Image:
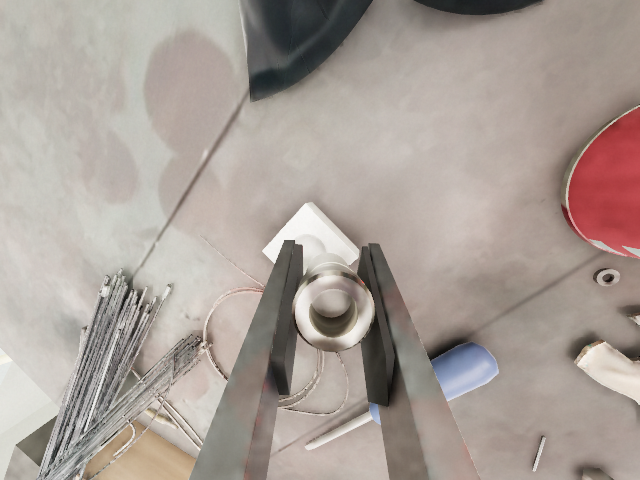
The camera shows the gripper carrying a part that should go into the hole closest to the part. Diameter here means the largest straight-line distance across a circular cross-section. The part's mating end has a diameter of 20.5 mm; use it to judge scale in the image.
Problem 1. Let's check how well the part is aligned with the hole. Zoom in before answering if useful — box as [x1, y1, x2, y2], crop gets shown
[250, 210, 440, 400]
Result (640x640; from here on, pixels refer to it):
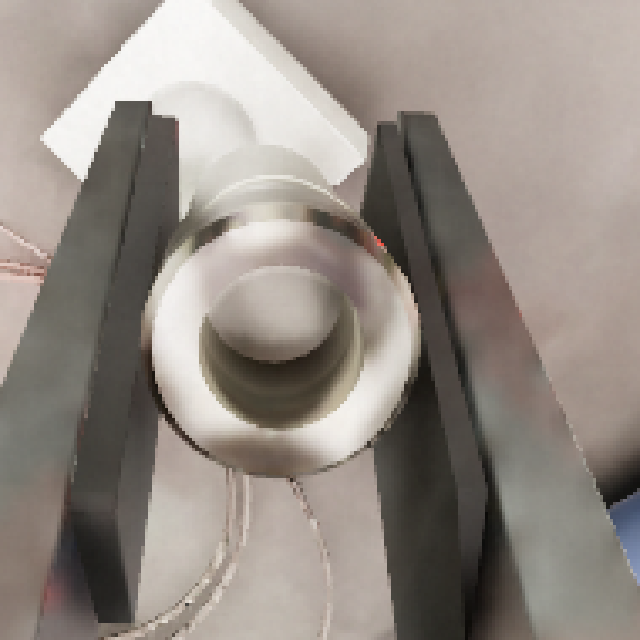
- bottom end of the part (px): [262, 216]
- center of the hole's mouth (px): [192, 145]
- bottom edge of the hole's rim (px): [193, 207]
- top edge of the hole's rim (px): [192, 80]
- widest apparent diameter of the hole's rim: 132 px
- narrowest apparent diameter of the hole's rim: 122 px
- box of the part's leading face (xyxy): [190, 144, 335, 287]
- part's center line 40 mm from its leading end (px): [282, 324]
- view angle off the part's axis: 12.8°
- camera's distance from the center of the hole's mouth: 12.2 cm
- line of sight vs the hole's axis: 22.9°
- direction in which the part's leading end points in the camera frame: [0.00, -0.05, 1.00]
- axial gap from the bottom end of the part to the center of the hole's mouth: 23 mm
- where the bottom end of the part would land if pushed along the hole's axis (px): [287, 165]

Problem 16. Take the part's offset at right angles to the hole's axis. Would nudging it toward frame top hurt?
No

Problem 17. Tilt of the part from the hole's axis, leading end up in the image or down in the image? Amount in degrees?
down, 9.7°

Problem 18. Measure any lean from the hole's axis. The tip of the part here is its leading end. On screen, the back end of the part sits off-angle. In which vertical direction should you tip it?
Down
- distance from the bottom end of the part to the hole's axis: 17 mm
